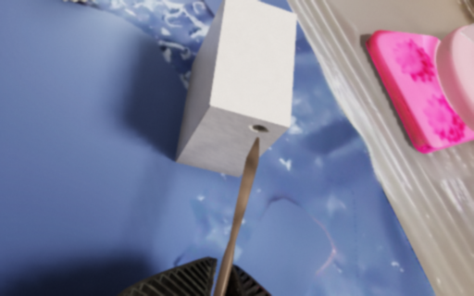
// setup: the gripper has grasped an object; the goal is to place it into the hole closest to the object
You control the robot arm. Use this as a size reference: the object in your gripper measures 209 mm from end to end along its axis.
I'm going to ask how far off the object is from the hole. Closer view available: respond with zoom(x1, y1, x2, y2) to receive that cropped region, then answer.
zoom(220, 100, 320, 200)
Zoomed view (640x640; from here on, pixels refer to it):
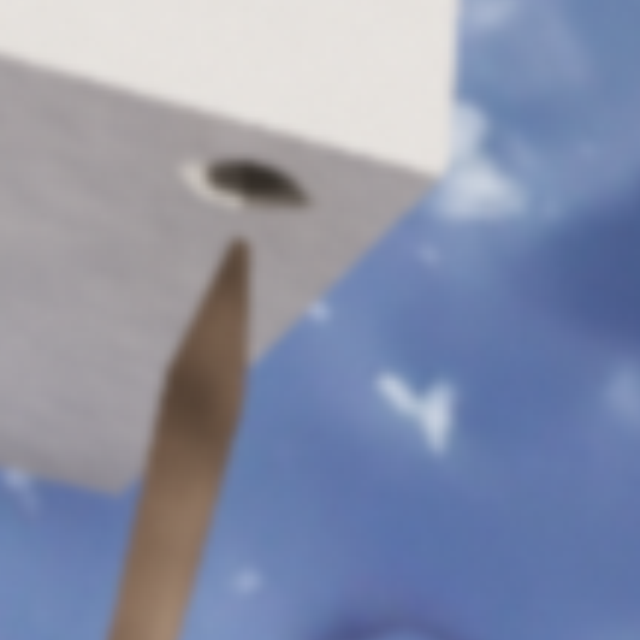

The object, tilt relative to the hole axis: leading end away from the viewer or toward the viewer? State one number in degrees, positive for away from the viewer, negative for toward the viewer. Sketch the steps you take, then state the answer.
If it were straight, the object would be seen about 62° from end-on
It's seen about 61° from end-on
Its tail end leans 62 - 61 = 1° toward the viewer, so its leading end points away from the viewer
So: 1

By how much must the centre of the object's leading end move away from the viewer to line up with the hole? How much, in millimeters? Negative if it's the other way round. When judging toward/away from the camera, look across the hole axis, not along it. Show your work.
Leading end at (241, 242), hole at (246, 186)
Gap along the axis ≈ 2.5 mm
Pushed straight in, it lands at (244, 207)
Its miss has a component of 21.7 px away from the viewer
Scale that way ≈ 7.82 px/mm
Offset = 21.7 / 7.82 = 2.8 mm
So: -2.8

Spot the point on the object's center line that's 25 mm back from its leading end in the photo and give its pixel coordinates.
(152, 606)

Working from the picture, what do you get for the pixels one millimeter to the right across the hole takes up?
16.2

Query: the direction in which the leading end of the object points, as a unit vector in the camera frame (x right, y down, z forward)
[0.23, -0.86, 0.46]

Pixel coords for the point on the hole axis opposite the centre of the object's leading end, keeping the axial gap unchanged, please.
(242, 221)

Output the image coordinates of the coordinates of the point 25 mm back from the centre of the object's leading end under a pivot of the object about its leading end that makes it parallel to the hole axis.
(206, 618)

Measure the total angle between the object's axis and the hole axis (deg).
7 deg
